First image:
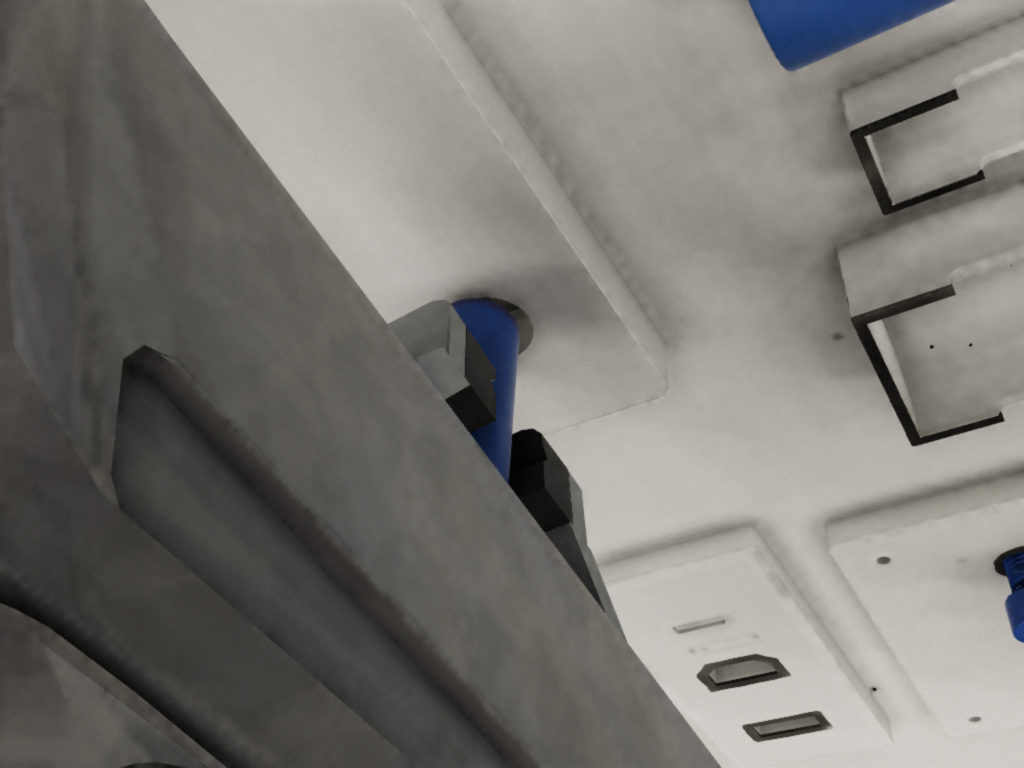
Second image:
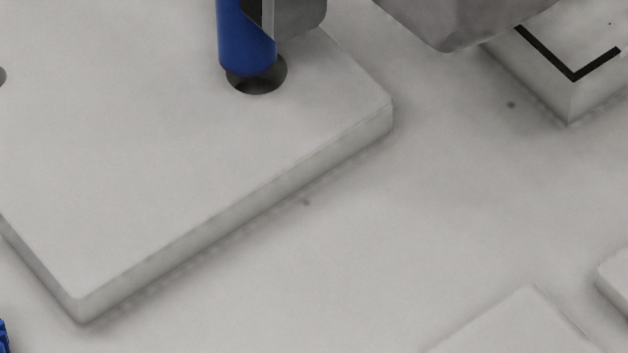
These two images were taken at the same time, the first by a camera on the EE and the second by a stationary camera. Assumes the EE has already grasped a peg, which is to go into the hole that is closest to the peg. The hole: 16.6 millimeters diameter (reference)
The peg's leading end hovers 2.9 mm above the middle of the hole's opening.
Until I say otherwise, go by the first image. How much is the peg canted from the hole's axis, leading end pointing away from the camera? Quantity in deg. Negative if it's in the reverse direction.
7

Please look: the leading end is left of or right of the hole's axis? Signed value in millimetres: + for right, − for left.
-2

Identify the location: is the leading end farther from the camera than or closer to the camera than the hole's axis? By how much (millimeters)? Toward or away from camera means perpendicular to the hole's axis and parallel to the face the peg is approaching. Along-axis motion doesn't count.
2 mm closer

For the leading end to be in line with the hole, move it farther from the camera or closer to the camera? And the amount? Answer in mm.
2 mm farther
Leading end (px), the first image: x=476, y=331
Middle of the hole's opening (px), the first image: x=488, y=330
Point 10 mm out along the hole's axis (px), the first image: x=484, y=368
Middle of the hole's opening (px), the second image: x=256, y=70
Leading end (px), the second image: x=247, y=57
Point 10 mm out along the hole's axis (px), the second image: x=255, y=47
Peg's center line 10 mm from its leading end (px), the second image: x=246, y=31
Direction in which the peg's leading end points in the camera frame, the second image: [0.02, 0.68, 0.73]
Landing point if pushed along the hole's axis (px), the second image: x=248, y=64
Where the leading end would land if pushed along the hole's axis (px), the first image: x=477, y=321
